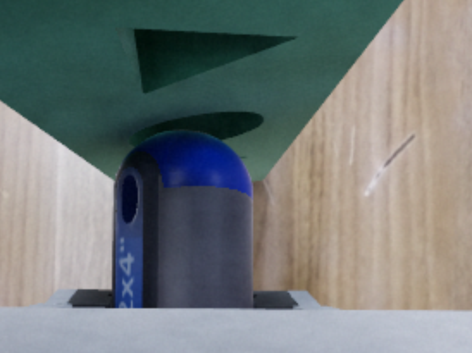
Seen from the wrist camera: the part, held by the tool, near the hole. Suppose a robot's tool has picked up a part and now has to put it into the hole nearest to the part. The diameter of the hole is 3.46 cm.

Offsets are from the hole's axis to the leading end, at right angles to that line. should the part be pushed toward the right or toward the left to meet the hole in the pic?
toward the right
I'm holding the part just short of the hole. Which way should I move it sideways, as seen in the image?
Right.
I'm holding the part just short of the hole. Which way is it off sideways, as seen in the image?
Left.
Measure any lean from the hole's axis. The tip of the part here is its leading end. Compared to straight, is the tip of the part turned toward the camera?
No
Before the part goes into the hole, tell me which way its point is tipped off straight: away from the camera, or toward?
Away
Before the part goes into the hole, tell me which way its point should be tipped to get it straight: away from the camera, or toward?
Toward
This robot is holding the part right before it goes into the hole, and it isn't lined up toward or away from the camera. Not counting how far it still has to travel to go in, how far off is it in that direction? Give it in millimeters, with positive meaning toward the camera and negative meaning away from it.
+4 mm
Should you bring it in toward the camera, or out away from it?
Out away from it
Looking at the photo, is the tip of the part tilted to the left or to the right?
To the right.
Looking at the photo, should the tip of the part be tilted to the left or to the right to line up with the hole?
To the left.
